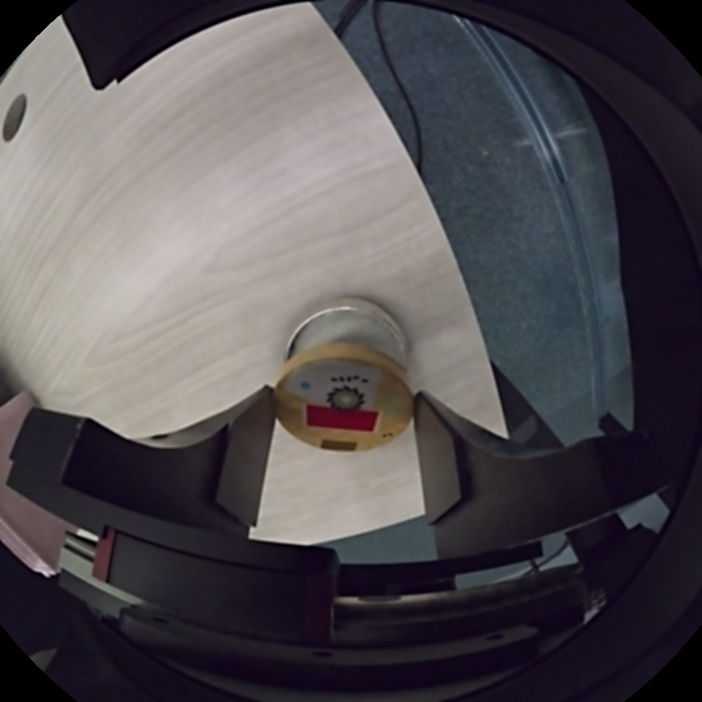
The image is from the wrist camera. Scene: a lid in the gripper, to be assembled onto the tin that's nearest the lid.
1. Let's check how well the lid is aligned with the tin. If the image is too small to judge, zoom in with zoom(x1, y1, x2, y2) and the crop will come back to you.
zoom(220, 220, 490, 490)
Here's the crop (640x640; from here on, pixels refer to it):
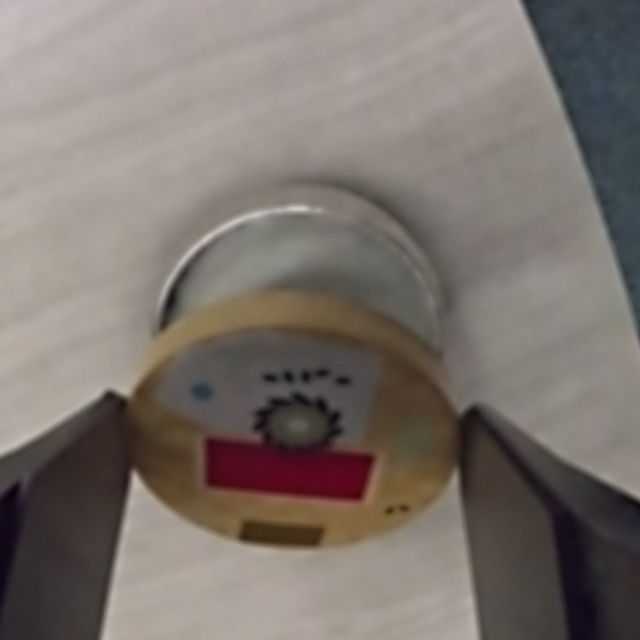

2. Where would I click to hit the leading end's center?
[292, 424]

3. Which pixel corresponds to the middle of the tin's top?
[297, 348]

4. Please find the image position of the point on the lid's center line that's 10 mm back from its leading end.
[290, 460]

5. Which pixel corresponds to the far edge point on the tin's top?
[292, 470]

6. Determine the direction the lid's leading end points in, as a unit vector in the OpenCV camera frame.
[0.03, -0.61, 0.79]

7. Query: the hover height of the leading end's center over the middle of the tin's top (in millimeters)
16.2

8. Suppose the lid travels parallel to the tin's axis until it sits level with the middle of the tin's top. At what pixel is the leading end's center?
[294, 386]

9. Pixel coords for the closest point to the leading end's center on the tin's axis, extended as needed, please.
[295, 383]

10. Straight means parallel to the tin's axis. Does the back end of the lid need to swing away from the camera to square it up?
No

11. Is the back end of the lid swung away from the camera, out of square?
Yes

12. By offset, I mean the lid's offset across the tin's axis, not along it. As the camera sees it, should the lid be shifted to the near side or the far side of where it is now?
the near side

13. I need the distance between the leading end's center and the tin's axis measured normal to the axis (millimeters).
9.8
